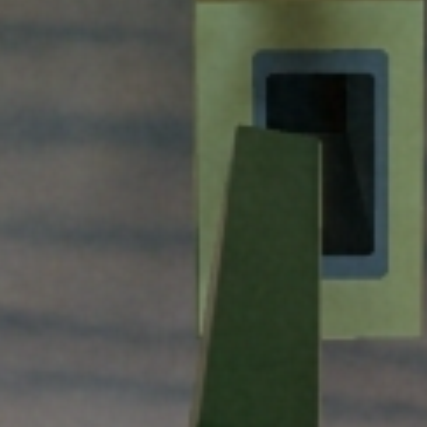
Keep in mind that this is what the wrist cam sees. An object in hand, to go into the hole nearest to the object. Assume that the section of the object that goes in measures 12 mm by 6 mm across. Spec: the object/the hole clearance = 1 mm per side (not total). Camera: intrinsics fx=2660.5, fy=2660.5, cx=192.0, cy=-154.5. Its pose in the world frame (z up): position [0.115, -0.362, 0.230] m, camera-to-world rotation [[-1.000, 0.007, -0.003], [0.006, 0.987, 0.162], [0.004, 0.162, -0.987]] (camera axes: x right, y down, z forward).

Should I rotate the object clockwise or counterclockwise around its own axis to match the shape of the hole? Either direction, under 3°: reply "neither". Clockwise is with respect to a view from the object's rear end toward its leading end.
Counterclockwise
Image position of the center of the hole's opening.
(320, 165)
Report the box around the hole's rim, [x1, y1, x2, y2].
[266, 72, 375, 257]
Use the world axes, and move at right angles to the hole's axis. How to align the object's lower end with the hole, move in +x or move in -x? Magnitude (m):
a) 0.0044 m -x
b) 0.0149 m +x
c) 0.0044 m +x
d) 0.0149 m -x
a
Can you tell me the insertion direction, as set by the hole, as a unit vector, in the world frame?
[0.00, 0.00, -1.00]
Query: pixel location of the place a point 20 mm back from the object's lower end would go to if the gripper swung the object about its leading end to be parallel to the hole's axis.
(275, 299)
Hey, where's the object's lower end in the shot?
(265, 204)
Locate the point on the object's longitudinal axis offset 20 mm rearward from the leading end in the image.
(258, 292)
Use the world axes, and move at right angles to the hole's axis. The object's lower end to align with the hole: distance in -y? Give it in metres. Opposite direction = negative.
-0.0004
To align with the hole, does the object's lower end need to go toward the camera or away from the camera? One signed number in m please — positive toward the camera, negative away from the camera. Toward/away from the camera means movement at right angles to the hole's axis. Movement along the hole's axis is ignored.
-0.0010
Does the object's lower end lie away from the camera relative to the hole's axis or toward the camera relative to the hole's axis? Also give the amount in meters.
0.0010 m toward
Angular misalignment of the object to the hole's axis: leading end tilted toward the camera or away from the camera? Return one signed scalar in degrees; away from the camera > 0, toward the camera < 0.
1.6
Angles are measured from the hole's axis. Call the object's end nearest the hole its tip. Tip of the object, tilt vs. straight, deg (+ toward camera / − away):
-1.6°
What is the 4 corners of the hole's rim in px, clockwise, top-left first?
(266, 73), (375, 72), (374, 256), (266, 257)
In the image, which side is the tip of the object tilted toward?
Right
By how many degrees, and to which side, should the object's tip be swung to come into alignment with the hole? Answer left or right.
2.8 degrees, left
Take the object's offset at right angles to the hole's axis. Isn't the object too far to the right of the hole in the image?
No
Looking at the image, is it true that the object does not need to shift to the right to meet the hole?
No
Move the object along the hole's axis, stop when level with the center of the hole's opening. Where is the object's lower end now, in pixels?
(260, 160)
